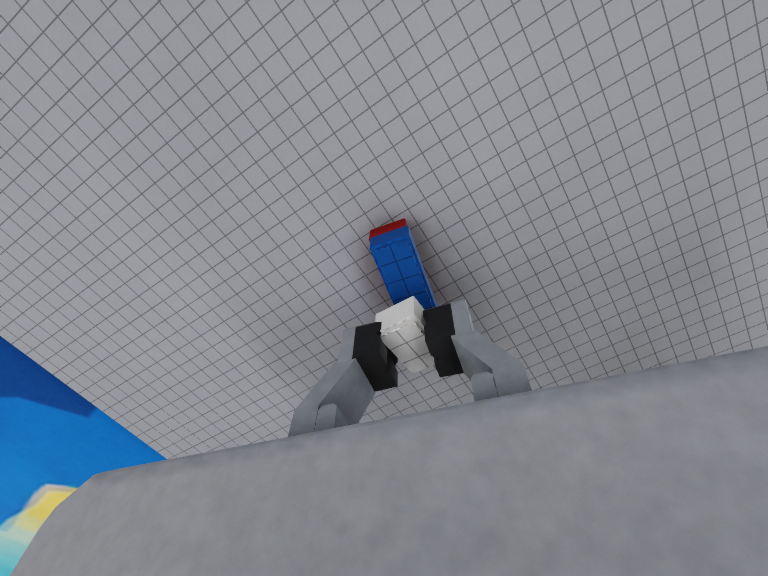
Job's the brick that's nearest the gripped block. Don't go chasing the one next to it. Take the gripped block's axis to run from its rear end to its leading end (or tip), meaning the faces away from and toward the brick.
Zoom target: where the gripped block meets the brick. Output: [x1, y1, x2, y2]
[280, 200, 490, 410]
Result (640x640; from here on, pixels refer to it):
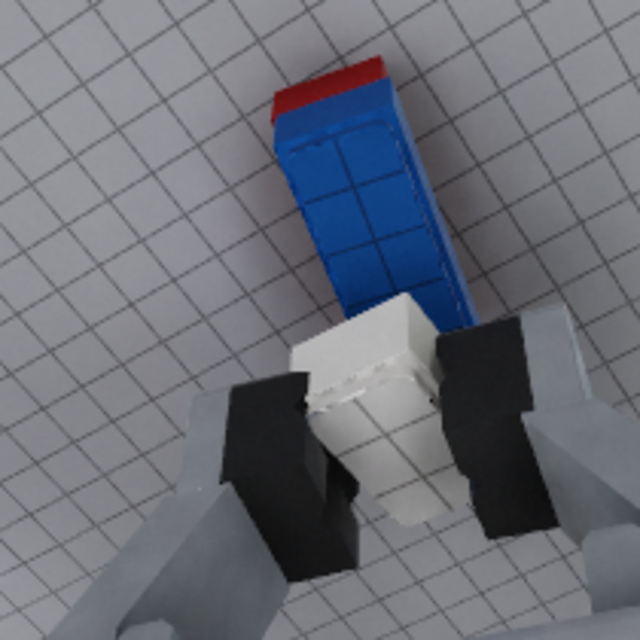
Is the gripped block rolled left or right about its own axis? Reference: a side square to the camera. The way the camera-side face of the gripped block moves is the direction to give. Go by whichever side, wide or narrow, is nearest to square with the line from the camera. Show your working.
Across its leading end, its midline runs from (346, 410) to (459, 358)
Square to the camera, that would run from (335, 387) to (468, 382)
So it's rolled about 30° left
=> left
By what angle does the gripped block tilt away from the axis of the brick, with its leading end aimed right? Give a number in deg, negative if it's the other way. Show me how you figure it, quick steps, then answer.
Leading end at (401, 384)
10 mm back along its center line: (404, 446)
If it were straight, that would be at (405, 436)
The difference has a component of 1.4 px left
At about 8.95 px/mm, that's 1.4 / 8.95 = 0.2 mm
Its rear end leans asin(0.2 / 10) = 1° that way, so its leading end points right
=> +1
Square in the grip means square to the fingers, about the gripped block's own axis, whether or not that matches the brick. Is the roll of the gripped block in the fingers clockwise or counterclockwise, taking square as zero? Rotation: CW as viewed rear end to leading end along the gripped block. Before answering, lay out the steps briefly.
Across its leading end, its midline runs from (346, 410) to (459, 358)
Square in the fingers, that would run from (339, 399) to (466, 369)
So it's rolled about 14° counterclockwise
=> counterclockwise
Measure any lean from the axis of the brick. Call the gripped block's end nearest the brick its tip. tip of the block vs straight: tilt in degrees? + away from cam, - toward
-8°
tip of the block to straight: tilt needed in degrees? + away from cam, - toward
+8°
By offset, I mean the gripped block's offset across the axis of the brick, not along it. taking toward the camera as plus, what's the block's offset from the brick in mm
-3.2 mm
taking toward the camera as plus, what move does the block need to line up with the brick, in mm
+3.2 mm
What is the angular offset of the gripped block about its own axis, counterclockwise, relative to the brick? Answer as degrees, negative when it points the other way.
+13
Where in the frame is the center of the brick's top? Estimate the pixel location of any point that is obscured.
(395, 292)
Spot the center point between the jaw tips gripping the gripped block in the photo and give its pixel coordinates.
(394, 381)
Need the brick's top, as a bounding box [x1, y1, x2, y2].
[280, 120, 498, 441]
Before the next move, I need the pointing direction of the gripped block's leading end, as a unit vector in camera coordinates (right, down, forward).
[0.03, -0.61, 0.79]
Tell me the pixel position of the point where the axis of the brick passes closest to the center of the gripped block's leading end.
(400, 362)
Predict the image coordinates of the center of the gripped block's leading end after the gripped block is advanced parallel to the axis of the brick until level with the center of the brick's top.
(397, 313)
